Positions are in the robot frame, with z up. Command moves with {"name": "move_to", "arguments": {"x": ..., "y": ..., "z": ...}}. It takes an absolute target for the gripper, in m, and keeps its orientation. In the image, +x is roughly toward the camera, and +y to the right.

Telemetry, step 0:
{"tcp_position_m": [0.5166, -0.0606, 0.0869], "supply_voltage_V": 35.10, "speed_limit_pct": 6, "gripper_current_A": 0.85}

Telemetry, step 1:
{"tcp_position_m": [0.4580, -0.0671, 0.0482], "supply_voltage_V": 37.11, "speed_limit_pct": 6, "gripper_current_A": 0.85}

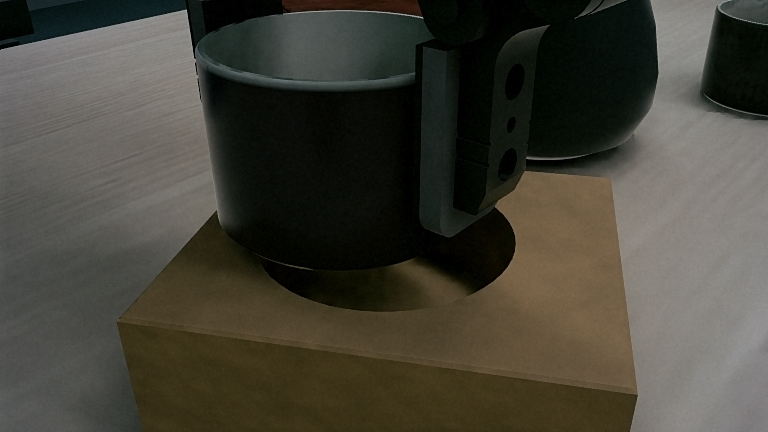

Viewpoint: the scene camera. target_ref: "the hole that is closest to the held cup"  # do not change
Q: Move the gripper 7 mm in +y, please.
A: {"name": "move_to", "arguments": {"x": 0.4580, "y": -0.0601, "z": 0.0482}}
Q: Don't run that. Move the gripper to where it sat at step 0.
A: {"name": "move_to", "arguments": {"x": 0.5166, "y": -0.0606, "z": 0.0869}}
